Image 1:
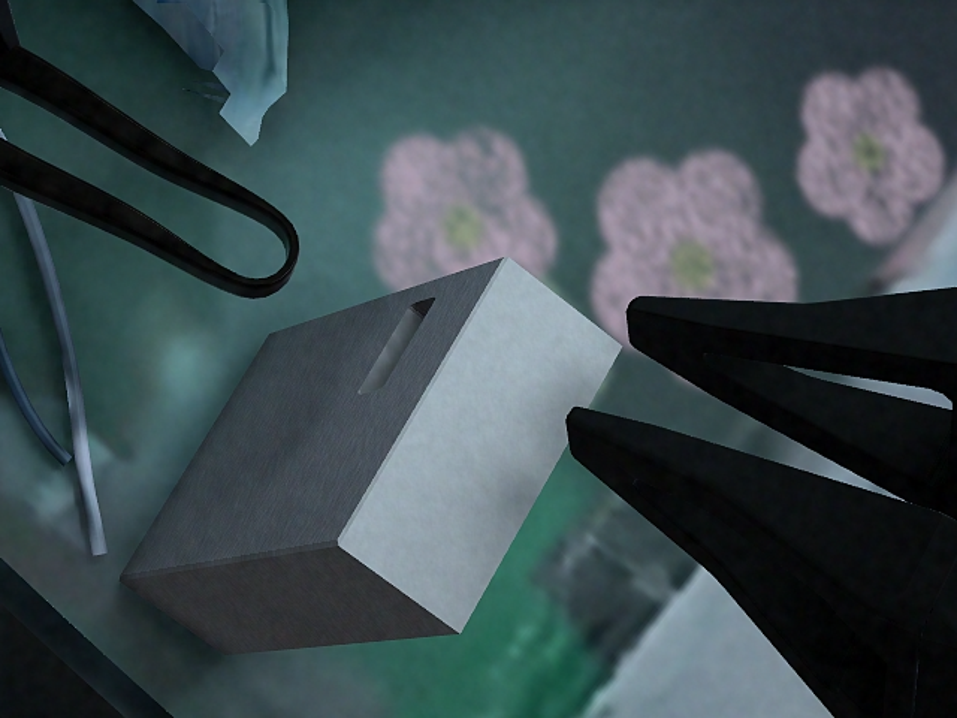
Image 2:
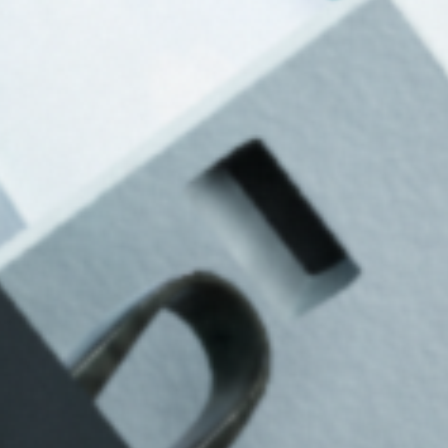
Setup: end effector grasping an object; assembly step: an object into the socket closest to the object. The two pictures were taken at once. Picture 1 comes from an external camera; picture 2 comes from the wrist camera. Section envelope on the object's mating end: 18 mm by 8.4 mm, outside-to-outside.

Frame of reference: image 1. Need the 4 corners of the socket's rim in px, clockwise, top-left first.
[410, 304], [437, 295], [382, 388], [355, 395]
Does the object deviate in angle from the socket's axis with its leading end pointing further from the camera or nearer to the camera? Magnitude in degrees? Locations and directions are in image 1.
18° nearer
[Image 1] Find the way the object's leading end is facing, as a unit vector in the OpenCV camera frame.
[0.88, 0.48, 0.01]
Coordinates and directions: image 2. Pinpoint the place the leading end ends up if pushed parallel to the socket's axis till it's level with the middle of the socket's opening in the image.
[273, 238]
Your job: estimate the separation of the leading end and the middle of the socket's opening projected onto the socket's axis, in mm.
24.3
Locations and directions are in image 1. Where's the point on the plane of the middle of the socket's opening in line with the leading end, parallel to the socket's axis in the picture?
[393, 349]
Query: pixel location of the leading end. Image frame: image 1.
[292, 272]
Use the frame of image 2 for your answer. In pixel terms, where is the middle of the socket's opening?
[272, 231]
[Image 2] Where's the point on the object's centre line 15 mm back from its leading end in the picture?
[158, 389]
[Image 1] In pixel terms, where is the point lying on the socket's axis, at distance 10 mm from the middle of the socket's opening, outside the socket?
[355, 314]
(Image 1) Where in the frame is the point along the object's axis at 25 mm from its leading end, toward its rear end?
[172, 206]
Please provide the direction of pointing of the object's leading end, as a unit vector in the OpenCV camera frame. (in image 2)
[0.54, -0.57, 0.62]
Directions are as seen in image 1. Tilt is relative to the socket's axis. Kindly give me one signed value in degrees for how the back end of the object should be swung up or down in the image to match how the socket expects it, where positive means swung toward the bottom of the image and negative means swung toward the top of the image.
-8°
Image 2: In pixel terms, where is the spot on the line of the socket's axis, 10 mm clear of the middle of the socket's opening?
[253, 260]
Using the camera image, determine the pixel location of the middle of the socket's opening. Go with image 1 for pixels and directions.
[396, 345]
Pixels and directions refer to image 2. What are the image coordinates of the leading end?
[225, 312]
